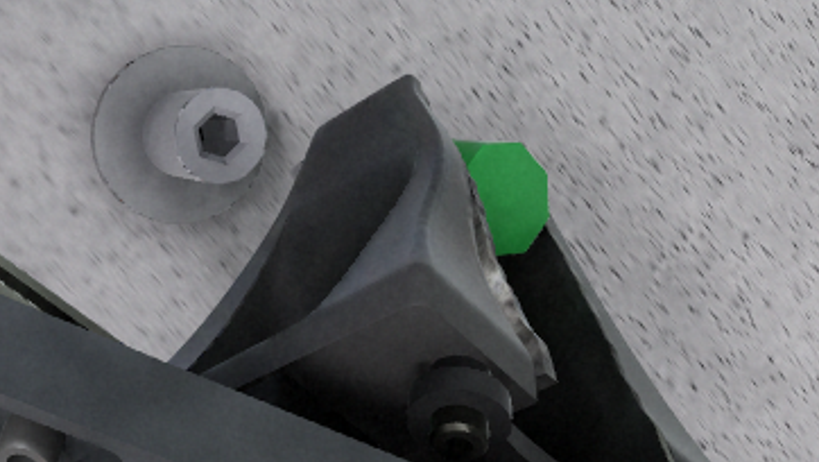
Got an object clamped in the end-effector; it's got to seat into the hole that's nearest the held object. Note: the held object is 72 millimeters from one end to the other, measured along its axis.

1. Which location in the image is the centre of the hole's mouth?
(221, 135)
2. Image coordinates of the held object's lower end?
(296, 173)
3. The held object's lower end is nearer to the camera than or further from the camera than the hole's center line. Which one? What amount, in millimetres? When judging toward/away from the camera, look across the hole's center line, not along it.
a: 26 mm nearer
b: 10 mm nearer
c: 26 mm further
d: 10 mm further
d
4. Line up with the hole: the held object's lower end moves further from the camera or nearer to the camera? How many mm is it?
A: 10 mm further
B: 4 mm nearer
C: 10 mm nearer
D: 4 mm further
C
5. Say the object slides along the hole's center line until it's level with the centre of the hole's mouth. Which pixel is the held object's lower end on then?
(257, 167)
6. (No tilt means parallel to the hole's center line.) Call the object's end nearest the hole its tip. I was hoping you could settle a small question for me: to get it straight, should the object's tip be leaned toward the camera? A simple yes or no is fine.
No
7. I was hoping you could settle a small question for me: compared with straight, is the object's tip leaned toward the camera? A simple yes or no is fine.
Yes
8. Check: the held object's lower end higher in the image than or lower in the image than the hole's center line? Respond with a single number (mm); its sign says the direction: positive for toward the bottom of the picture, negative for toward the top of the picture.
6
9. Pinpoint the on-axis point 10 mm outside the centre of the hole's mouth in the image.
(233, 136)
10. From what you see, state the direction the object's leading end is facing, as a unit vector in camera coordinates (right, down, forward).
[-0.45, 0.11, 0.89]
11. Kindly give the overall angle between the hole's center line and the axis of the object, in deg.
4
